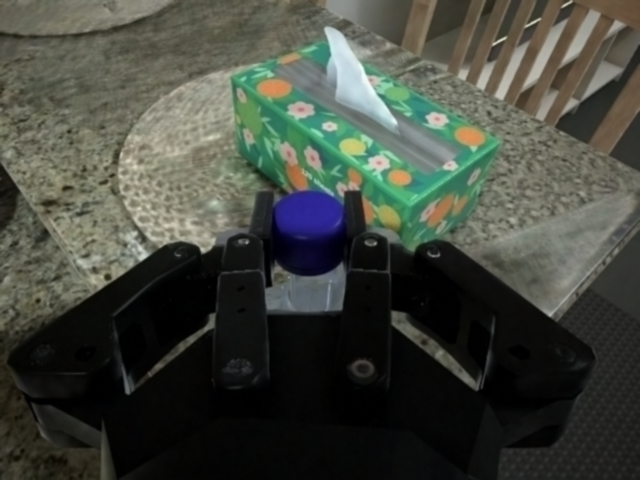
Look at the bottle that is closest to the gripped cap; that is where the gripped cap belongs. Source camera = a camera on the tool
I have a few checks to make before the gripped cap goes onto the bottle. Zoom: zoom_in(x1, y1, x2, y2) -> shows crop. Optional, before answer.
zoom_in(230, 140, 380, 290)
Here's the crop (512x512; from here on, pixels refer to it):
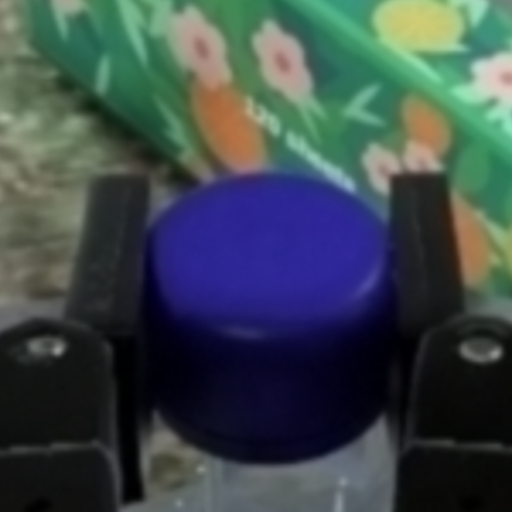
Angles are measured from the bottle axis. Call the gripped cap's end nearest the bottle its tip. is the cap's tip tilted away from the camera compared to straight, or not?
no
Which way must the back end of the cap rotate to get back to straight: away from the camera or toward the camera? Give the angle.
Toward the camera, 5°
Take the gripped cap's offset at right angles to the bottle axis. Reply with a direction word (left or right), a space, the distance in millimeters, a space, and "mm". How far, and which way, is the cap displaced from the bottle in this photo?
left 3.8 mm
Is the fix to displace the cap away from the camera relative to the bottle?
No
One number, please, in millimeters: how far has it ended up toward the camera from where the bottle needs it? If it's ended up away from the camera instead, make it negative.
-1.3 mm
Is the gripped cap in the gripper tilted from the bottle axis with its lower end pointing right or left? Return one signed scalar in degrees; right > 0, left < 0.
3
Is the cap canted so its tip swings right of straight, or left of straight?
Right
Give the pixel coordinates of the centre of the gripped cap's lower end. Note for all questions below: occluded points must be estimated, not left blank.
(271, 373)
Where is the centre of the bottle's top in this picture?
(298, 448)
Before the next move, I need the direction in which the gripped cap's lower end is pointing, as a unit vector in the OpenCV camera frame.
[0.01, 0.71, 0.70]
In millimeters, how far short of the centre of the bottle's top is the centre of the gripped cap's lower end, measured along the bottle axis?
12.7 mm
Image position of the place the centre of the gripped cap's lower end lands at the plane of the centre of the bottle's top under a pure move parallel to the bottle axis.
(268, 438)
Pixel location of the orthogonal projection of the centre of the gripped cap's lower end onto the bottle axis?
(302, 383)
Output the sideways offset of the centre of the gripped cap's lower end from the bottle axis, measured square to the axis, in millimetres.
4.0 mm
